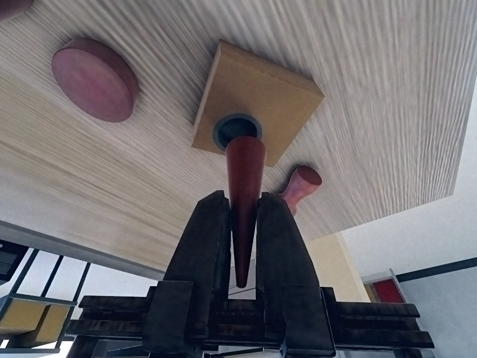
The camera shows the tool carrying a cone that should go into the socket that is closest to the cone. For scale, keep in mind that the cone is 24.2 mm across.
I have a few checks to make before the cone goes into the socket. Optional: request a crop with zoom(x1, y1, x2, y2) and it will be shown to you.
zoom(100, 90, 340, 330)
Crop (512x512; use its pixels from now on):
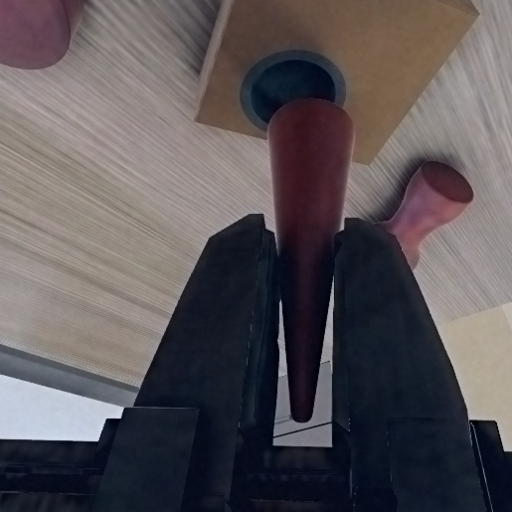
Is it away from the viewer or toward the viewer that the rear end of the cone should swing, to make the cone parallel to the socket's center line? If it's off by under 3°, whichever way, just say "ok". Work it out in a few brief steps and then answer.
If it were straight, the cone would be seen about 42° from end-on
It's seen about 38° from end-on
Its rear end leans 42 - 38 = 4° toward the viewer, so its leading end points away from the viewer
Answer: Away
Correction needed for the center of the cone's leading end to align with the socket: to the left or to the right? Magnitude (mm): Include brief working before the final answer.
Leading end at (311, 134), socket at (293, 97)
Gap along the axis ≈ 16.2 mm
Pushed straight in, it lands at (305, 98)
Its miss has a component of 12.1 px to the right
Scale that way ≈ 3.35 px/mm
Offset = 12.1 / 3.35 = 3.6 mm
Answer: Left, 3.6 mm
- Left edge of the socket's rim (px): (251, 103)
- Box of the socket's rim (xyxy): [250, 59, 335, 129]
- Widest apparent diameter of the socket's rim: 85 px
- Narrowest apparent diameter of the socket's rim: 69 px
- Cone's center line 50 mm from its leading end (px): (307, 289)
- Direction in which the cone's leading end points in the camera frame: [0.04, -0.70, 0.71]
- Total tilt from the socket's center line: 8°
